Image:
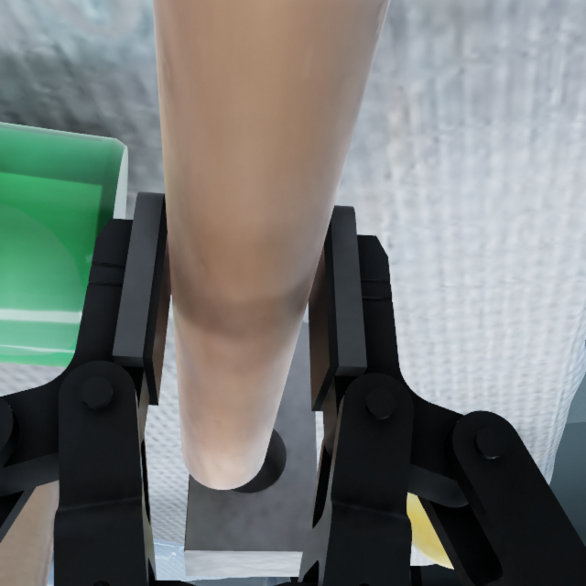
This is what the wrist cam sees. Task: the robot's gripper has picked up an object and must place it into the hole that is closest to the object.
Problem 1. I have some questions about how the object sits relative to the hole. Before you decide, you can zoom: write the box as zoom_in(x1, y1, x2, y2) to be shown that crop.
zoom_in(90, 270, 400, 580)
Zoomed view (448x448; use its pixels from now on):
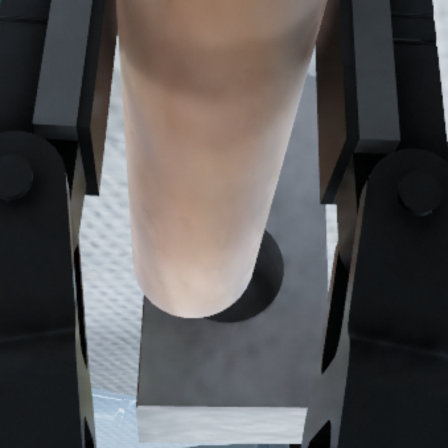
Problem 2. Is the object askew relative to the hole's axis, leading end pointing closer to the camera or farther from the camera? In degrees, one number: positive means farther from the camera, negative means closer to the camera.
1
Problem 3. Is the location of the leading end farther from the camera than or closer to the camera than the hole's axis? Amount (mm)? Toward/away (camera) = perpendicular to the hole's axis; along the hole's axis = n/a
7.7 mm closer
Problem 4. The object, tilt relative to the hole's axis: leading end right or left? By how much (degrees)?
0°
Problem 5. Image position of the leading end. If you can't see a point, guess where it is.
[193, 261]
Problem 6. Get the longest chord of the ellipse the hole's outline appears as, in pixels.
113
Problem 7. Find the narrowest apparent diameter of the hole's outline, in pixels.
107
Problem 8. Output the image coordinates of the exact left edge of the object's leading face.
[134, 253]
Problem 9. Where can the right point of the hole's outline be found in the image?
[283, 274]
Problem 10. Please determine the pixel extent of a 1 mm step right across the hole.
3.7
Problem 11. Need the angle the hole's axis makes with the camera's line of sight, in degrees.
19
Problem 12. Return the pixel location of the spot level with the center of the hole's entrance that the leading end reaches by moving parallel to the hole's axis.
[191, 291]
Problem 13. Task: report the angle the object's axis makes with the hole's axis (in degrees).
2
